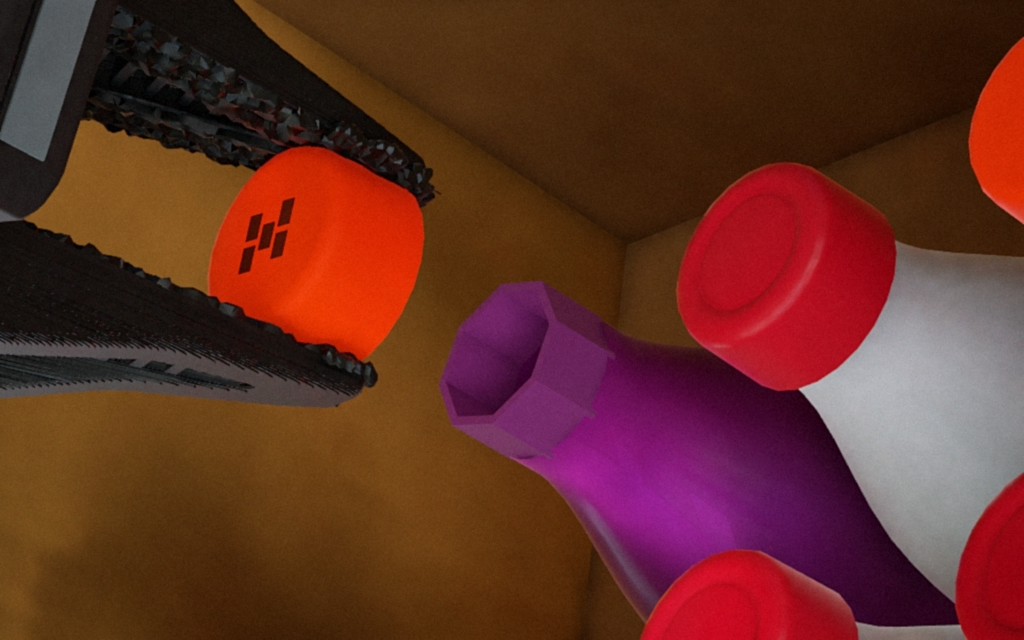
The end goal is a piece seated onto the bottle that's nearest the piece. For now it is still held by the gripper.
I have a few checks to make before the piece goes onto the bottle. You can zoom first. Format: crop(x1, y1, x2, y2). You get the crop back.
crop(140, 120, 640, 620)
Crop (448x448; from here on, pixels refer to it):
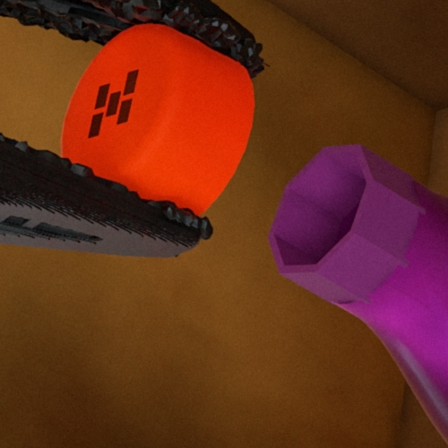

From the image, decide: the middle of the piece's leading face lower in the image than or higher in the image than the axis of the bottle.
Lower

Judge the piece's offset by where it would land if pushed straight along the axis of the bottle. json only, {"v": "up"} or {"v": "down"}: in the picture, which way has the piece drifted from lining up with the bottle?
{"v": "down"}

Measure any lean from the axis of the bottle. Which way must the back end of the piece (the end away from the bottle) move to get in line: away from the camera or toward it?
Away from the camera

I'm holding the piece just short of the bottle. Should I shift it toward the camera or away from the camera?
I should shift it away from the camera.

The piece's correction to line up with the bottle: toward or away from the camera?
Away

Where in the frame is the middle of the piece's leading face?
[190, 142]

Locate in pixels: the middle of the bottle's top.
[319, 208]

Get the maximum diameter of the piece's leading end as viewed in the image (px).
190 px

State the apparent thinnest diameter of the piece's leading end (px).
102 px

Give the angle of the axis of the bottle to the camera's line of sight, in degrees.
57°

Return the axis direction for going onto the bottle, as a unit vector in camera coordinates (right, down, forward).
[0.72, 0.43, 0.55]

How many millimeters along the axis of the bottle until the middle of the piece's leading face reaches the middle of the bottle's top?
29.4 mm

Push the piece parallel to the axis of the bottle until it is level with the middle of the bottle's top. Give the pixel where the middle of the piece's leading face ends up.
[323, 221]

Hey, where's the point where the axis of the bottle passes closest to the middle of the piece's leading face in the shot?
[187, 129]

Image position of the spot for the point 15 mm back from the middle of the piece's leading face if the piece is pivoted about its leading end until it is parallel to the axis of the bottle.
[120, 100]

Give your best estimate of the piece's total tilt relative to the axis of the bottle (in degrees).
4°
